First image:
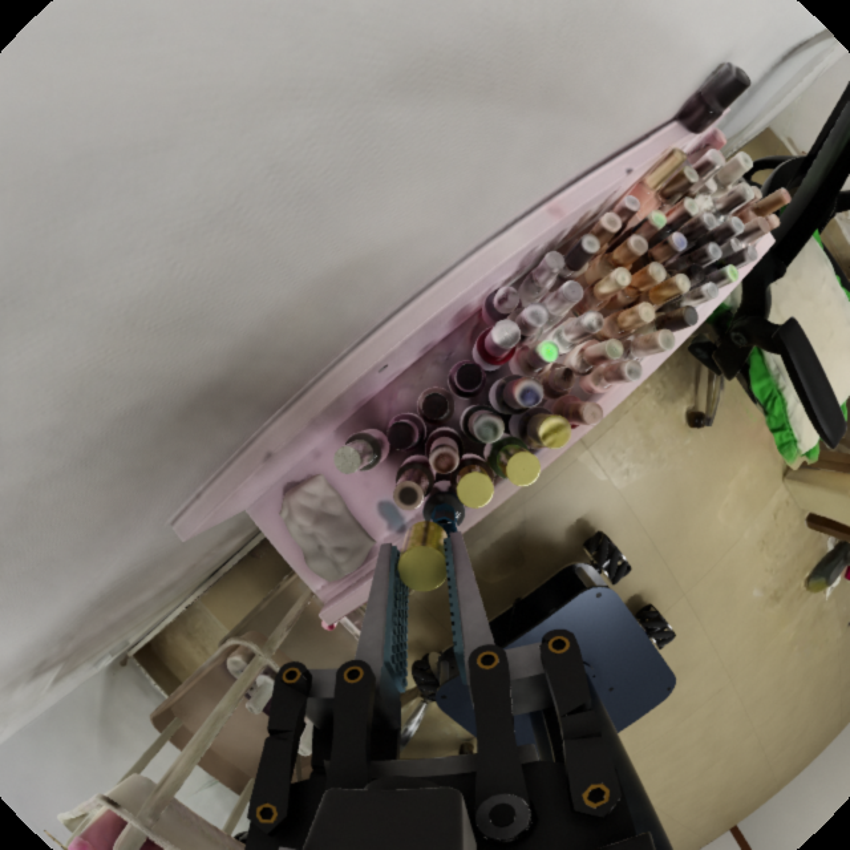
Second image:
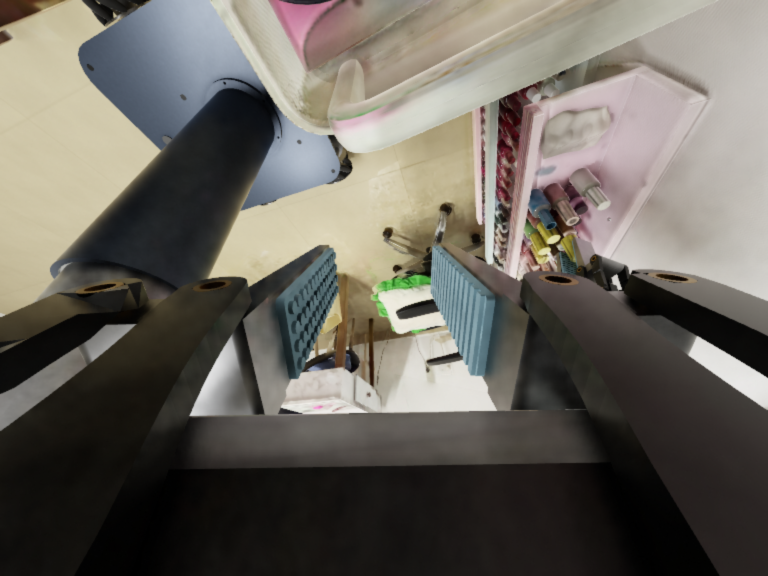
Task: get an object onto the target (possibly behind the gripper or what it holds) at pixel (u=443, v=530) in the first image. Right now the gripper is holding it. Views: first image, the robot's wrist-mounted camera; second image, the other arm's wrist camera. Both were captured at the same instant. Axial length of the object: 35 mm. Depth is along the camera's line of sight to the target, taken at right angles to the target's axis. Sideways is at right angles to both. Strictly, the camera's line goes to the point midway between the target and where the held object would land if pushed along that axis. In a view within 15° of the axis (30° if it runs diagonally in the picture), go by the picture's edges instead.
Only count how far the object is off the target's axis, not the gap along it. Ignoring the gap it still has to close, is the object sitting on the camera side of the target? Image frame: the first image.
Yes
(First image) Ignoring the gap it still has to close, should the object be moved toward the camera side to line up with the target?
No
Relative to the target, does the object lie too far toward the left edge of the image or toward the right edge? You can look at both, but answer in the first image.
It lies too far toward the left edge.
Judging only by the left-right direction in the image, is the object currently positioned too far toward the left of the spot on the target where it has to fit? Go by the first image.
Yes
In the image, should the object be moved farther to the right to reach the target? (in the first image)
Yes
